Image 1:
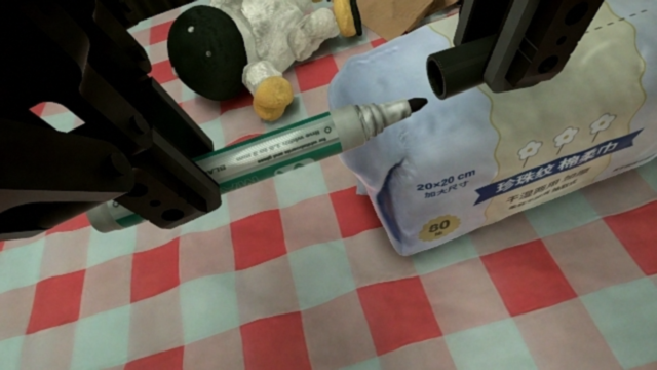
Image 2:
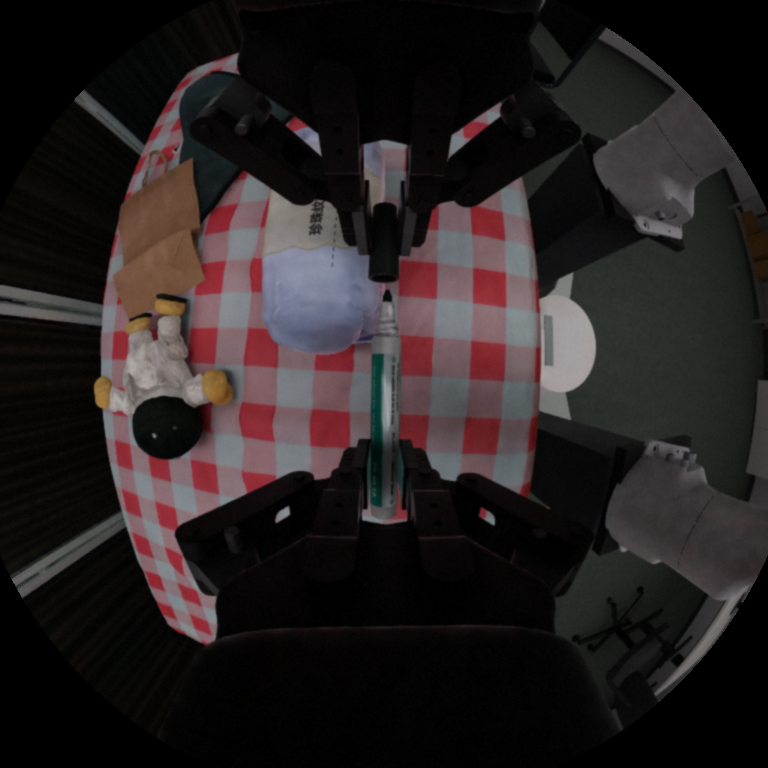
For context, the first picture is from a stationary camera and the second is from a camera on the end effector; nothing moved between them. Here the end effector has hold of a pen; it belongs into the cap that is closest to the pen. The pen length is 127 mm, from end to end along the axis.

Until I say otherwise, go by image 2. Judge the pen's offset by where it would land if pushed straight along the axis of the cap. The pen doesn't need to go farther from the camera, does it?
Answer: No, it doesn't.
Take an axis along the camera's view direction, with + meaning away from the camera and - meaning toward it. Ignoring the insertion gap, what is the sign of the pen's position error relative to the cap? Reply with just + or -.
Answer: +
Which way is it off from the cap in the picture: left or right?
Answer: Right
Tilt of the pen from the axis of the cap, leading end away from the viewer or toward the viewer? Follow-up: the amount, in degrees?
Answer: 1° away
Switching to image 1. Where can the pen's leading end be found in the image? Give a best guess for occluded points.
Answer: (427, 100)
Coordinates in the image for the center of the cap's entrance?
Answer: (435, 77)
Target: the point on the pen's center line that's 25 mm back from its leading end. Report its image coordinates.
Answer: (362, 122)
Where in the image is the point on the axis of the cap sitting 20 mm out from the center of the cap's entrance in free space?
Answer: (382, 97)
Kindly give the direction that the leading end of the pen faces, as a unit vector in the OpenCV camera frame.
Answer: [0.94, -0.33, 0.01]
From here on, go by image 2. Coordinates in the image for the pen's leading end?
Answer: (387, 289)
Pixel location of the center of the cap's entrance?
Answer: (383, 278)
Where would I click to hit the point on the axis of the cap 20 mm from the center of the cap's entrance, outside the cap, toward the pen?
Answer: (383, 315)
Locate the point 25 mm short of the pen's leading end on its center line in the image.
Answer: (386, 335)
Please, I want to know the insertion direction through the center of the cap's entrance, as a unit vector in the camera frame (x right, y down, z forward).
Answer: [0.01, -1.00, -0.06]
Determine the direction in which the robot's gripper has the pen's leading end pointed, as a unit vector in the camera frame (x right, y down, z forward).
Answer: [0.02, -1.00, -0.05]
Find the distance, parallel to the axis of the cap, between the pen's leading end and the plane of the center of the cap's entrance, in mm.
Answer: 4.0 mm
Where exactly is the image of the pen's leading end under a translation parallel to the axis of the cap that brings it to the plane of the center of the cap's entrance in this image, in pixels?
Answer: (387, 282)
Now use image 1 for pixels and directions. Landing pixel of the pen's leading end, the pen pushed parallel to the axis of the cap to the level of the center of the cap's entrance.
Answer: (437, 96)
